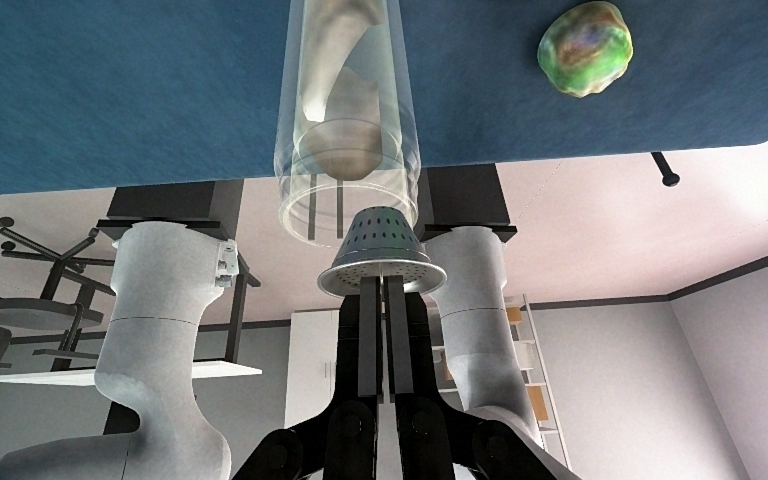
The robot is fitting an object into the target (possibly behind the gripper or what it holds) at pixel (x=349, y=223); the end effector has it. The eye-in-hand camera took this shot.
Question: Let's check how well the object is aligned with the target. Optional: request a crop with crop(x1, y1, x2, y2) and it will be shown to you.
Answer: crop(200, 100, 500, 400)
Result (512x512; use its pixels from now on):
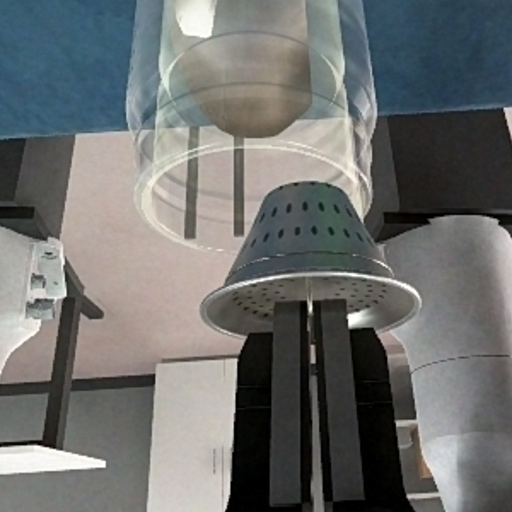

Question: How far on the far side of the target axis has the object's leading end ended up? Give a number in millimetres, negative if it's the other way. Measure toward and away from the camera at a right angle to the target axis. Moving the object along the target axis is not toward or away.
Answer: -3.0

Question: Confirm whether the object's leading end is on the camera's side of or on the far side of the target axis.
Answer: camera's side
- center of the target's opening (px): (255, 210)
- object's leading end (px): (305, 203)
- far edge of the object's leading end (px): (305, 224)
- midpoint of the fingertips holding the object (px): (312, 349)
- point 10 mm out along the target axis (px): (256, 248)

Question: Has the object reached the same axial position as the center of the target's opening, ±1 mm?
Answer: yes
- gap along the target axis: 0.4 mm
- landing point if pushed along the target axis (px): (305, 202)
